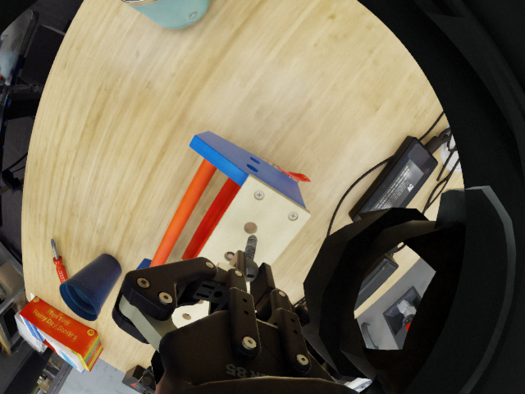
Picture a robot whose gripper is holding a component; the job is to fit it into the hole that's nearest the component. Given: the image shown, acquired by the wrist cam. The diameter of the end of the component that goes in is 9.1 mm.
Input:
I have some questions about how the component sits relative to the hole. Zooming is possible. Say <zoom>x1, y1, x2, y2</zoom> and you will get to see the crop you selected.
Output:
<zoom>200, 180, 300, 280</zoom>
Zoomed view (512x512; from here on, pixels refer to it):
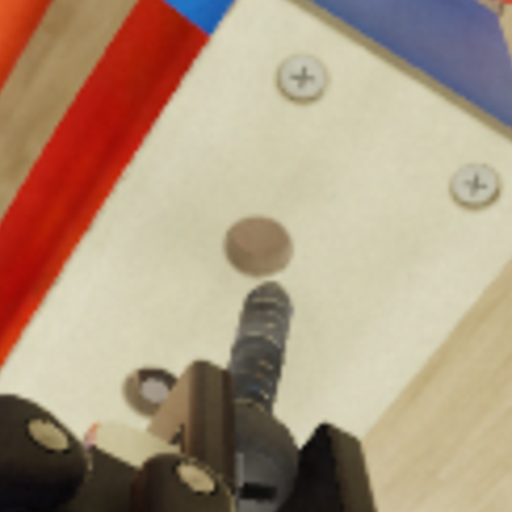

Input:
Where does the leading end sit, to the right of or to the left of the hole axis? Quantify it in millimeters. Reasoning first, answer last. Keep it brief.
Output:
Leading end at (271, 293), hole at (258, 247)
Gap along the axis ≈ 9.8 mm
Pushed straight in, it lands at (275, 267)
Its miss has a component of 20.0 px to the right
Scale that way ≈ 5.34 px/mm
Offset = 20.0 / 5.34 = 3.7 mm
Answer: Right, 3.7 mm

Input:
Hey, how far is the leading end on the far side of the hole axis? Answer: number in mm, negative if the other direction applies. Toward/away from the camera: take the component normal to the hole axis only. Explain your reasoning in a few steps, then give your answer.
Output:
Leading end at (271, 293), hole at (258, 247)
Gap along the axis ≈ 9.8 mm
Pushed straight in, it lands at (275, 267)
Its miss has a component of 16.9 px further from the camera
Scale that way ≈ 4.7 px/mm
Offset = 16.9 / 4.7 = 3.6 mm
Answer: +3.6

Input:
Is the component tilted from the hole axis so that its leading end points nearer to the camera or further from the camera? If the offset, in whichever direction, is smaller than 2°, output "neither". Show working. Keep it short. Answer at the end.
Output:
If it were straight, the component would be seen about 30° from end-on
It's seen about 37° from end-on
Its tail end leans 37 - 30 = 7° further from the camera, so its leading end points nearer to the camera
Answer: Nearer

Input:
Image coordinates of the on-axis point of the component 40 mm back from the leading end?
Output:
(237, 441)

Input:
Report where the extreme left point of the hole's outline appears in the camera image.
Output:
(225, 242)

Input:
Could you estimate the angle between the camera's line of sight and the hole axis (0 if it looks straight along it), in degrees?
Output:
28°

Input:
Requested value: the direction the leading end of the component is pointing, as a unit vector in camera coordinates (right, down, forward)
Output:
[0.10, -0.44, 0.89]

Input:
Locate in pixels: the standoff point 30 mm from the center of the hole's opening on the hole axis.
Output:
(243, 330)

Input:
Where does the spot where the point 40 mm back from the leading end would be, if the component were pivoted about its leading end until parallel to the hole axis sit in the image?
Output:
(252, 420)

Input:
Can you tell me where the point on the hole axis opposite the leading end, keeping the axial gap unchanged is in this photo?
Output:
(253, 272)

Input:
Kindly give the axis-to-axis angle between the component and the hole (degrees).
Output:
7°
